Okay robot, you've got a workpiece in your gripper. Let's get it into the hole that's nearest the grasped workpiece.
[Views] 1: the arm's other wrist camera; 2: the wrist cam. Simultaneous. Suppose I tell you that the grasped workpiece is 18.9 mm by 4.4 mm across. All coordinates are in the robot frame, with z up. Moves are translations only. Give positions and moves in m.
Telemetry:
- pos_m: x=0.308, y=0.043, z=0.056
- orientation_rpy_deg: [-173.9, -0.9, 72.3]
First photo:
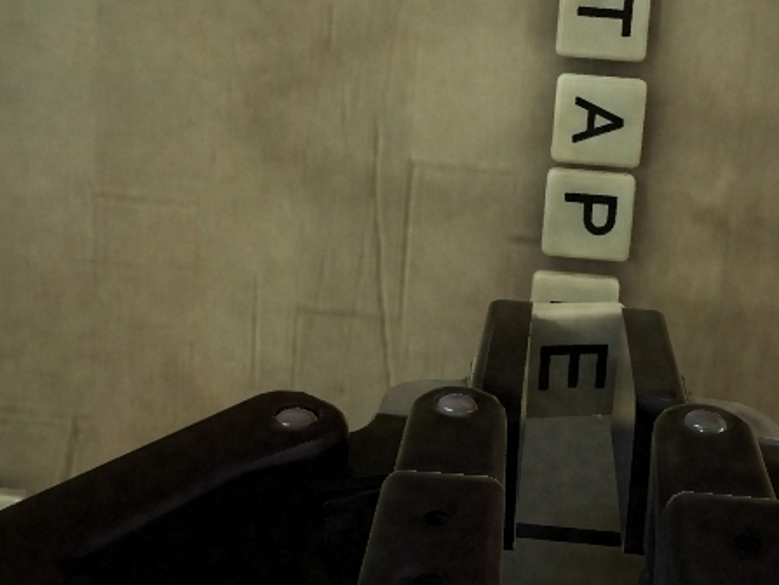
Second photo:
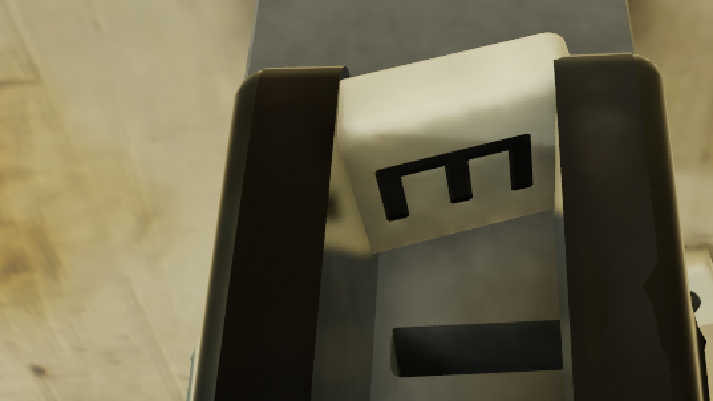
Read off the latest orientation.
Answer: [-173.9, -0.9, 72.3]
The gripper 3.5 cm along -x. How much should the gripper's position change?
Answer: x=-0.035, y=0.000, z=0.000
